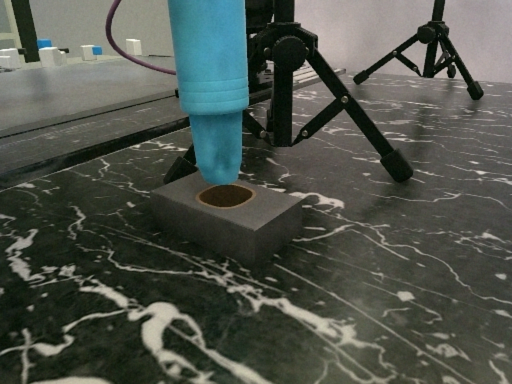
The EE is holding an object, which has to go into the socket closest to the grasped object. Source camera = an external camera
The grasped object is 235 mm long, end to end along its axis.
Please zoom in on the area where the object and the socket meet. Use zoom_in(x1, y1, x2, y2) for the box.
zoom_in(100, 40, 330, 270)
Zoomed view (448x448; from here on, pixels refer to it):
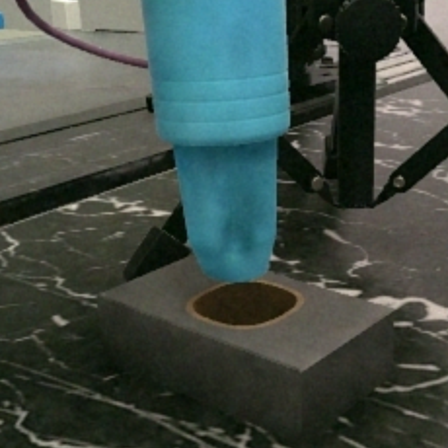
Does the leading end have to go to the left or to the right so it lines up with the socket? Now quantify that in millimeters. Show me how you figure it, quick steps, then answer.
Leading end at (235, 272), socket at (245, 302)
Gap along the axis ≈ 11.7 mm
Pushed straight in, it lands at (237, 314)
Its miss has a component of 8.3 px to the left
Scale that way ≈ 3.77 px/mm
Offset = 8.3 / 3.77 = 2.2 mm
Answer: right, 2.2 mm
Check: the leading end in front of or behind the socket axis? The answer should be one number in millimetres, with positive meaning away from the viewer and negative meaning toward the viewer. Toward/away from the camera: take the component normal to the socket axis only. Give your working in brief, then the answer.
Leading end at (235, 272), socket at (245, 302)
Gap along the axis ≈ 11.7 mm
Pushed straight in, it lands at (237, 314)
Its miss has a component of 11.3 px toward the viewer
Scale that way ≈ 1.6 px/mm
Offset = 11.3 / 1.6 = 7.1 mm
Answer: -7.1
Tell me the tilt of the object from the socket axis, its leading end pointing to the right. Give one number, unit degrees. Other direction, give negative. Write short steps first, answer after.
Leading end at (235, 272)
50 mm back along its center line: (219, 71)
If it were straight, that would be at (225, 72)
The difference has a component of 6.0 px to the left
At about 4.34 px/mm, that's 6.0 / 4.34 = 1.4 mm
Its tail end leans asin(1.4 / 50) = 2° that way, so its leading end points to the right
Answer: 2
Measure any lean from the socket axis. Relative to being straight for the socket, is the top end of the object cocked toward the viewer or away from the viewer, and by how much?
Away from the viewer, 3°
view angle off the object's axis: 70°
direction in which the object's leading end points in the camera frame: [0.04, 0.93, 0.37]
